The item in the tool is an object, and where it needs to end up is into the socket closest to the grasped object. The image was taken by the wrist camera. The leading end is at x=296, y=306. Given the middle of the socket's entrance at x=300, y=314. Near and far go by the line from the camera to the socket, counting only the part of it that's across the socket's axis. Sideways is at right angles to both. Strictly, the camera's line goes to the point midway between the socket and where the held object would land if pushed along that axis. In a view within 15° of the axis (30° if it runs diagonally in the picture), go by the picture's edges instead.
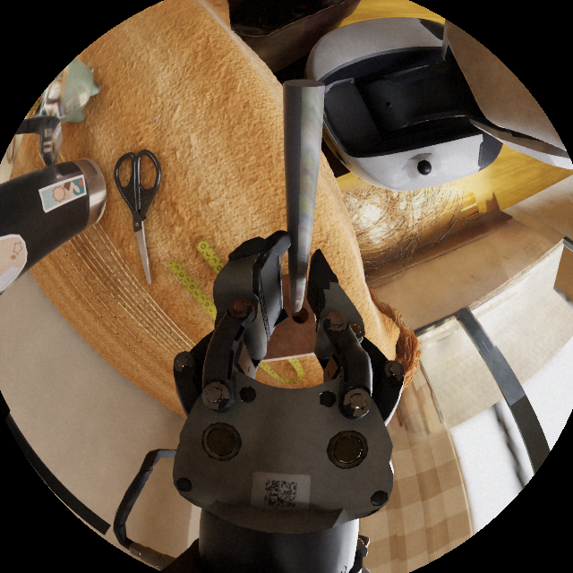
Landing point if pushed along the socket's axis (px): x=296, y=307
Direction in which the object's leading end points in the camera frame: [0.03, 0.40, 0.92]
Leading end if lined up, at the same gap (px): x=300, y=314
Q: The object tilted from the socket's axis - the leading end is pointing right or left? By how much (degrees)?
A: Right, 5°
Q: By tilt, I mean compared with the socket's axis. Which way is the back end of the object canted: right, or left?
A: It's canted left.
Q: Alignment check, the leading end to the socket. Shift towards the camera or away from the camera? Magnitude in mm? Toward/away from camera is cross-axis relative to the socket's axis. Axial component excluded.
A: Towards, 5.7 mm
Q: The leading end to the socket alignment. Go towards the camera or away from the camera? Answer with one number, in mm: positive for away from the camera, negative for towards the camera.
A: -5.7
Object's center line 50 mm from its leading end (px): x=297, y=284
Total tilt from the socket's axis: 5°
